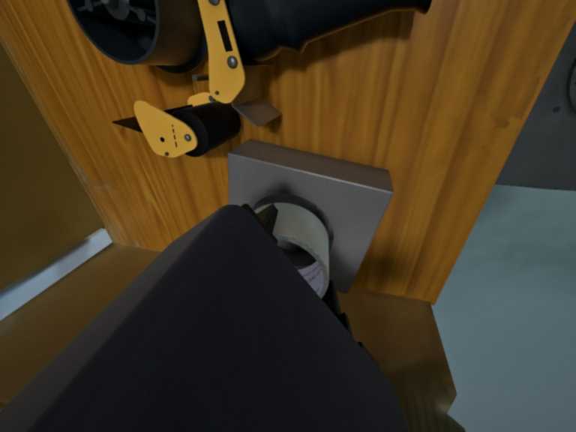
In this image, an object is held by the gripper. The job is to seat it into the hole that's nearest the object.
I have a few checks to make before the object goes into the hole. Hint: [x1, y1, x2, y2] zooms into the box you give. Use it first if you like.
[180, 170, 340, 330]
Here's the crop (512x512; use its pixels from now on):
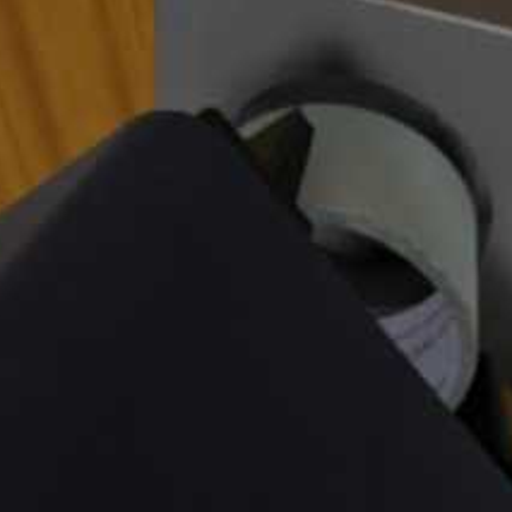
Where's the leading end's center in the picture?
(335, 227)
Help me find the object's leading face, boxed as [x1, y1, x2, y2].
[200, 103, 475, 330]
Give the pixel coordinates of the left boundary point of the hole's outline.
(219, 144)
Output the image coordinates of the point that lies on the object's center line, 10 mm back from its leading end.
(329, 247)
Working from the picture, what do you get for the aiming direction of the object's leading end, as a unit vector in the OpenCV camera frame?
[0.15, -0.50, 0.85]
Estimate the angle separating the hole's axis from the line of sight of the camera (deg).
40
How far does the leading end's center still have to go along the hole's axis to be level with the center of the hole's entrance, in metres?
0.0119 m
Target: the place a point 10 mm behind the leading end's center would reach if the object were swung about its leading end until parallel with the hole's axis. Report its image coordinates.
(325, 248)
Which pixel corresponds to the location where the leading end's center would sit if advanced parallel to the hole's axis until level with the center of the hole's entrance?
(345, 203)
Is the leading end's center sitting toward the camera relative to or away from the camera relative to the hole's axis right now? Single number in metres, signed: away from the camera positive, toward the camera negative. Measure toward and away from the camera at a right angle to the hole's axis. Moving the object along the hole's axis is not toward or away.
0.0008
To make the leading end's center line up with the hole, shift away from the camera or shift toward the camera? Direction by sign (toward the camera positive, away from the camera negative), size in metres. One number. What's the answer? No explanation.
0.0008
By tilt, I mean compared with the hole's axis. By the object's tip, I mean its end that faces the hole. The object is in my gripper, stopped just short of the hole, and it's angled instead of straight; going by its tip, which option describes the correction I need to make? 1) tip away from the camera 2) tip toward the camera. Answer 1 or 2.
2
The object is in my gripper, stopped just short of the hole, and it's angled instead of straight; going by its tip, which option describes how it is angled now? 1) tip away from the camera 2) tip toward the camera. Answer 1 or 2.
1
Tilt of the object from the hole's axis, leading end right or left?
Left
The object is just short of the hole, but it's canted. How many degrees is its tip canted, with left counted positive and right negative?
+6°
